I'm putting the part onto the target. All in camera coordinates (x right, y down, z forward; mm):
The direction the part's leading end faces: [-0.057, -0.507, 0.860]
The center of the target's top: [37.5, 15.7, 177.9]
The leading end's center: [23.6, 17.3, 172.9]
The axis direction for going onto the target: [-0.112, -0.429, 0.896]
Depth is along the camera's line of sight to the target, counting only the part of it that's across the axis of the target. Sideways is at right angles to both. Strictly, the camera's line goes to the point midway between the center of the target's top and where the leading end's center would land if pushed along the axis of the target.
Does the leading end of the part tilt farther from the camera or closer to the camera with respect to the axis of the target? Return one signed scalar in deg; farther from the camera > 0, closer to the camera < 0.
-3

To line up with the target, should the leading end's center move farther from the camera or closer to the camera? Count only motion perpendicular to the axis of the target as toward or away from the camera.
farther

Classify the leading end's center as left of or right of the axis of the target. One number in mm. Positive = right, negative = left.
-12.4

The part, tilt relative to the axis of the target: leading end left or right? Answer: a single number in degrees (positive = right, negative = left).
5
